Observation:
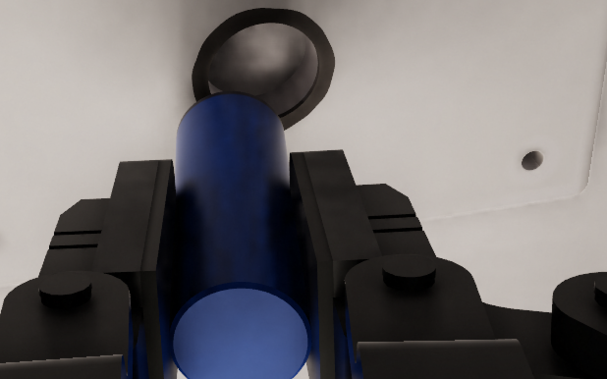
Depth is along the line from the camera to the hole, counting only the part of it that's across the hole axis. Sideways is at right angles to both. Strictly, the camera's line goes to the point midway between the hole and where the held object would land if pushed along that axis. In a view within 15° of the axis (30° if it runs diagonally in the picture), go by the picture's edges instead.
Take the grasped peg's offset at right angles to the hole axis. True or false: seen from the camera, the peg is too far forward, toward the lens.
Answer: False

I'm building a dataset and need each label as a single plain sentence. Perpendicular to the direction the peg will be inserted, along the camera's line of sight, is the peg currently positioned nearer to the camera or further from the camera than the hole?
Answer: It is positioned further from the camera.

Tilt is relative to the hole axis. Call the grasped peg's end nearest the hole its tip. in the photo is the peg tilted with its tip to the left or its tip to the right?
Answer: right

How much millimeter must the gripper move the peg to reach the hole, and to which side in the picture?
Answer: 8.4 mm to the right

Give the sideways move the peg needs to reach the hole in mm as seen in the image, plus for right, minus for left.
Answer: +8.4 mm

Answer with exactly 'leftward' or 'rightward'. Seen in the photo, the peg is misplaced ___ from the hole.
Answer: leftward

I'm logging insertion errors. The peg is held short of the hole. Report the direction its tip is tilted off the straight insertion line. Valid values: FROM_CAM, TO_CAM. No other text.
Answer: FROM_CAM

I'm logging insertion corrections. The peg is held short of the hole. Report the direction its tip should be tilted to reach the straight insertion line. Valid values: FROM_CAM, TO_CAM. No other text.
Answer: TO_CAM

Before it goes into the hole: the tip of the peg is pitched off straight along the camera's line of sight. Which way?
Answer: Away from the lens
